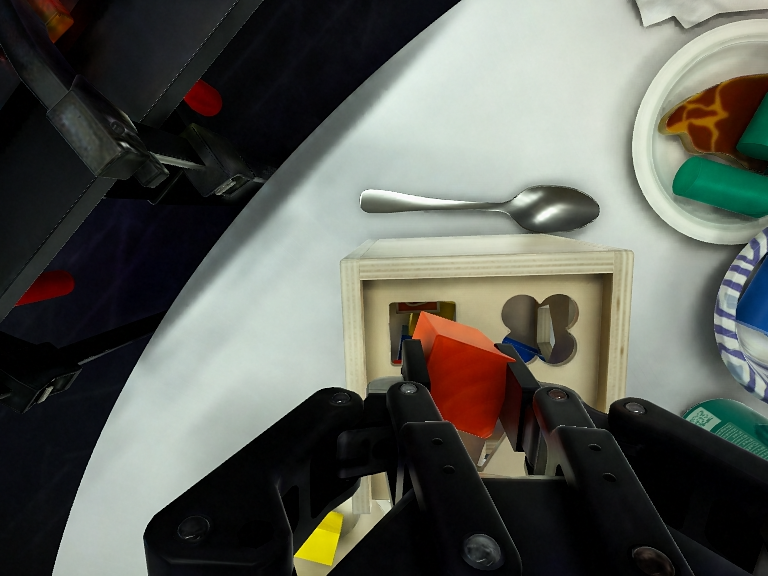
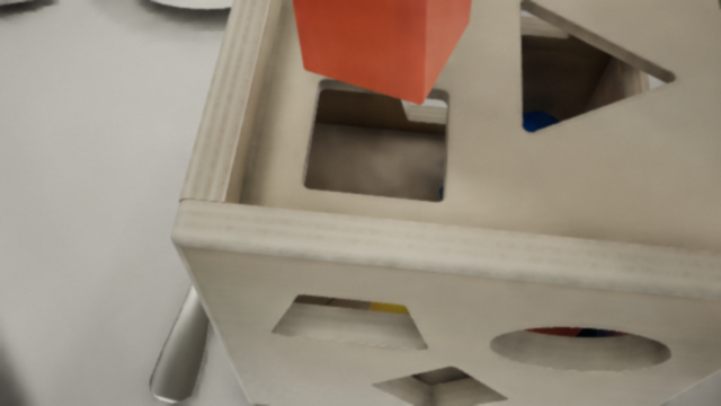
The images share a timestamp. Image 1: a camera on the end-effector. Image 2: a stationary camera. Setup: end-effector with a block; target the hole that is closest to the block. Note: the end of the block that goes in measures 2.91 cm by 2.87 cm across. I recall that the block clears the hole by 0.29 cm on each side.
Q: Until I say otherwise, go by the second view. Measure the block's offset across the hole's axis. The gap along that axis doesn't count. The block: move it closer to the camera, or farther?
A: Closer
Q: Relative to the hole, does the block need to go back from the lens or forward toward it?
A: Forward toward the lens, 7.4 mm.
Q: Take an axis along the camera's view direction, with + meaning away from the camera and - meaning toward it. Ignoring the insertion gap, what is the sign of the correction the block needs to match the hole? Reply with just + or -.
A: -
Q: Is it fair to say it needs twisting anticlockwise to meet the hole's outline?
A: Yes
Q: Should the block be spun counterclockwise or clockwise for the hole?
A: Counterclockwise
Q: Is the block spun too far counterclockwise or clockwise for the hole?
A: Clockwise
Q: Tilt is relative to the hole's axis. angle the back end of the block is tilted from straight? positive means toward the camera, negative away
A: -4°
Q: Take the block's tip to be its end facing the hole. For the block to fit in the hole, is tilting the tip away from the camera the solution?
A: Yes
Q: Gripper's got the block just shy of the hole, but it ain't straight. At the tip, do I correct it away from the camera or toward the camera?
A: Away
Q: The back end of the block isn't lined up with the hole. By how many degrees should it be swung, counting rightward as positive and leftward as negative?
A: +5°
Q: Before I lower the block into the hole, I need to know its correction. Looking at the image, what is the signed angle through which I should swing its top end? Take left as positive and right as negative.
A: -5°
